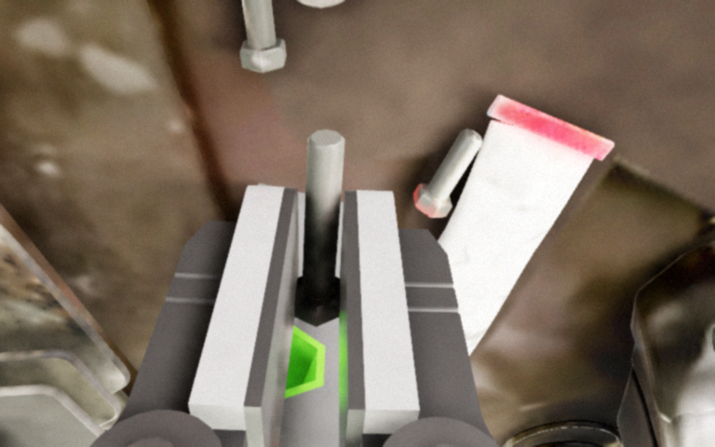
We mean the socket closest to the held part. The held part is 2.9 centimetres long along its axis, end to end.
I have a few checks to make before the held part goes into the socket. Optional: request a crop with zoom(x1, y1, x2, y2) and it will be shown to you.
zoom(110, 87, 470, 447)
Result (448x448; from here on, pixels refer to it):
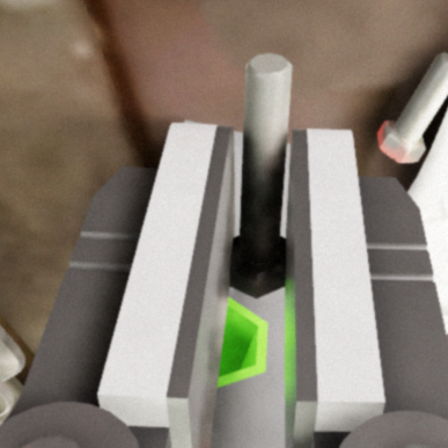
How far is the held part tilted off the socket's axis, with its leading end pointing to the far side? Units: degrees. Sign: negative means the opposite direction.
-5
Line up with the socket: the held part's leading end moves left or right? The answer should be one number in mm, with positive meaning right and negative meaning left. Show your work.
Leading end at (257, 276), socket at (217, 338)
Gap along the axis ≈ 14.5 mm
Pushed straight in, it lands at (232, 341)
Its miss has a component of 15.8 px right
Scale that way ≈ 7.13 px/mm
Offset = 15.8 / 7.13 = 2.2 mm
Answer: -2.2
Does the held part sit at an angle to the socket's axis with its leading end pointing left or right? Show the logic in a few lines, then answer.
Leading end at (257, 276)
20 mm back along its center line: (262, 142)
If it were straight, that would be at (301, 161)
The difference has a component of 43.5 px left
At about 8.94 px/mm, that's 43.5 / 8.94 = 4.9 mm
Its back end leans asin(4.9 / 20) = 14° that way, so its leading end points right
Answer: Right
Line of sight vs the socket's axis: 37°
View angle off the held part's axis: 48°
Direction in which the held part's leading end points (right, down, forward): [-0.07, 0.84, 0.55]
